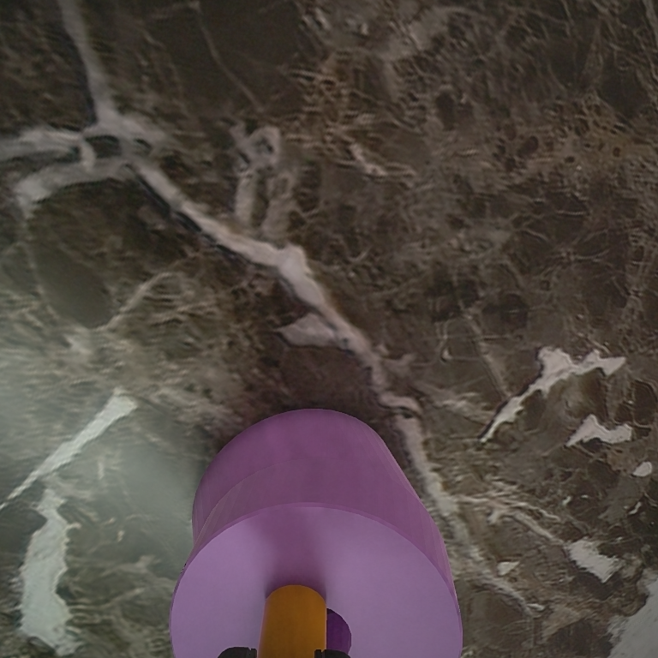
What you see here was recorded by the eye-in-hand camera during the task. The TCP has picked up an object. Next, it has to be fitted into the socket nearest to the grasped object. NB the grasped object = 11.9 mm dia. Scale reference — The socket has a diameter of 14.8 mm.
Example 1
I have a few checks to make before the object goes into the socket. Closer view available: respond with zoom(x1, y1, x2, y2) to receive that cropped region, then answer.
zoom(150, 428, 380, 658)
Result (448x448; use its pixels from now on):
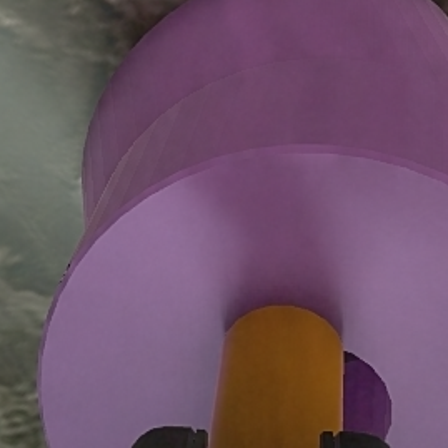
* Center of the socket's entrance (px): [318, 409]
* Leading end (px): [283, 345]
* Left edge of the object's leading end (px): [222, 339]
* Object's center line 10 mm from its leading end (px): [276, 428]
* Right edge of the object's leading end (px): [343, 352]
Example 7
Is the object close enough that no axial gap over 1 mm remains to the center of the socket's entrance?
Yes
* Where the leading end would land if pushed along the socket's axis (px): [284, 341]
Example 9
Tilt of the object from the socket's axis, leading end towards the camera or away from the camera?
Towards
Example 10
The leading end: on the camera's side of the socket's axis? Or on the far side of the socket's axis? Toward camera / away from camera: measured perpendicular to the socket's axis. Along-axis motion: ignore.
Camera's side
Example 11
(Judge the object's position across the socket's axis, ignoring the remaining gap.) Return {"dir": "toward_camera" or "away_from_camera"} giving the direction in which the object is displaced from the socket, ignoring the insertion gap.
{"dir": "toward_camera"}
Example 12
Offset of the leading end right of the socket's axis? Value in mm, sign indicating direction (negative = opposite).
-4.3
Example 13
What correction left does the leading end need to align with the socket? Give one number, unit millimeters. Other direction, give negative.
-4.3
